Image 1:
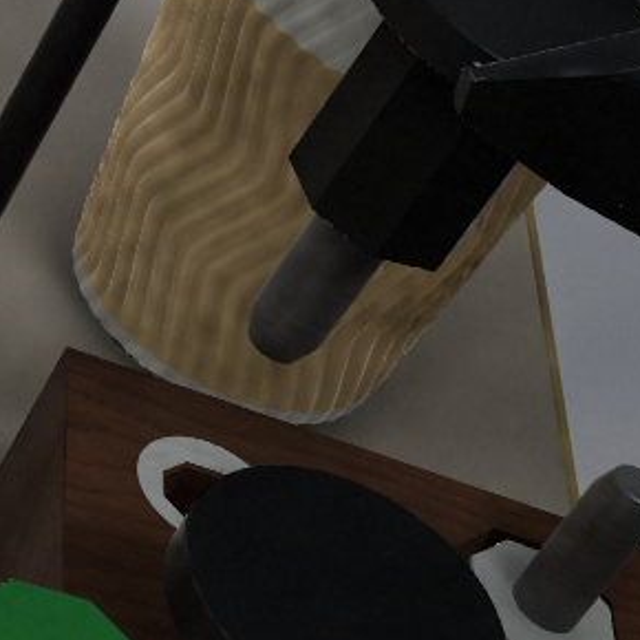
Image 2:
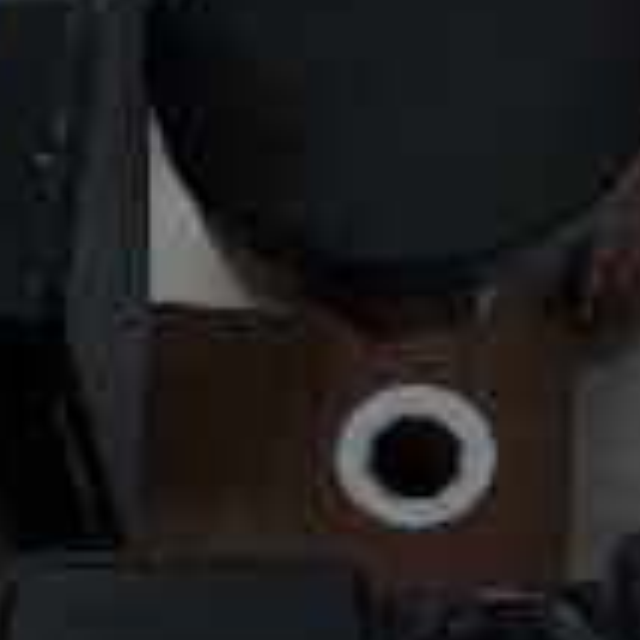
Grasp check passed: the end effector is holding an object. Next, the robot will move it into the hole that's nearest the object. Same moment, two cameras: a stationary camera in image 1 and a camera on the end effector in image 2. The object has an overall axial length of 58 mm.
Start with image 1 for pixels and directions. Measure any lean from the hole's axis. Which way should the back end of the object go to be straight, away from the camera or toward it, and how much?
Toward the camera, 3 degrees.

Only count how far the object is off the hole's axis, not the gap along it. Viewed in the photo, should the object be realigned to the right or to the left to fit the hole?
Right

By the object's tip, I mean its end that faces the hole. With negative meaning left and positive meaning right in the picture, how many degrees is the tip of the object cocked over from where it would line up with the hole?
-4°

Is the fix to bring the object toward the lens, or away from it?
Away from the lens, 4.0 mm.

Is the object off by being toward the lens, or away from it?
Toward the lens, 4.0 mm.

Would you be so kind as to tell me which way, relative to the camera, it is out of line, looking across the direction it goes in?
Toward the camera
